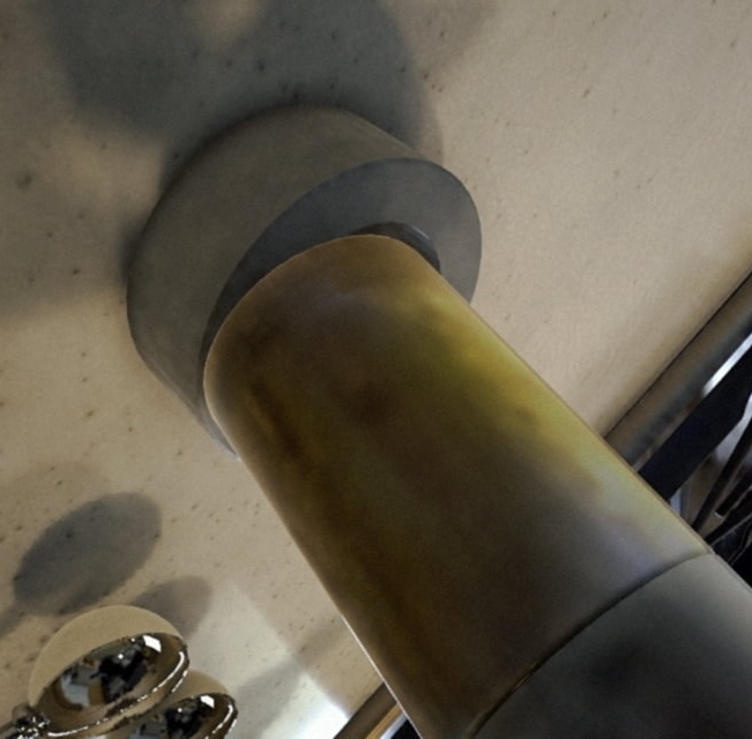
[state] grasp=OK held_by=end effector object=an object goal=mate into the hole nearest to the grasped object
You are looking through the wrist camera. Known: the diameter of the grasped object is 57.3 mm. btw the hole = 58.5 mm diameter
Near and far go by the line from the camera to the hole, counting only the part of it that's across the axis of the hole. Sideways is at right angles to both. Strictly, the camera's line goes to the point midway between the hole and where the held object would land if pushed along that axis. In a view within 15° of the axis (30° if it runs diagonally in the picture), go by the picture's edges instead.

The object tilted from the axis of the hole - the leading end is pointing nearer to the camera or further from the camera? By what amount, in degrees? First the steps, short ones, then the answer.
If it were straight, the object would be seen about 52° from end-on
It's seen about 52° from end-on
Its back end leans 52 - 52 = 0°
Final answer: 0 deg

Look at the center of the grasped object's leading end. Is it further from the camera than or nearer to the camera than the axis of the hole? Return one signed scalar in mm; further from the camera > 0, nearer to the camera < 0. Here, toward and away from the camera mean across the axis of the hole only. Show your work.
Leading end at [322, 341], hole at [355, 326]
Gap along the axis ≈ 15.2 mm
Pushed straight in, it lands at [283, 307]
Its miss has a component of 67.6 px nearer to the camera
Scale that way ≈ 2.62 px/mm
Offset = 67.6 / 2.62 = 25.8 mm
Final answer: -25.8

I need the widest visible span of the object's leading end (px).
261 px

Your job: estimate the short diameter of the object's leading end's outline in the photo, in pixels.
160 px

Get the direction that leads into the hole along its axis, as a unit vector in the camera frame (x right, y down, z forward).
[-0.66, -0.54, 0.53]

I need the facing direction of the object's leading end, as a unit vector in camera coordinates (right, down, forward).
[-0.56, -0.64, 0.53]

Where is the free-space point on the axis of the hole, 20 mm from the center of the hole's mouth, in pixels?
[406, 367]

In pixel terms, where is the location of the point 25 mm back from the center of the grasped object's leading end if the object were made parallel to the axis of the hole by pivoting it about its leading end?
[395, 404]

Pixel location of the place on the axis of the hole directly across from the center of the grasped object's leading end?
[394, 357]

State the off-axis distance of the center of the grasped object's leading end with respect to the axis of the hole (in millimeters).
27.0 mm
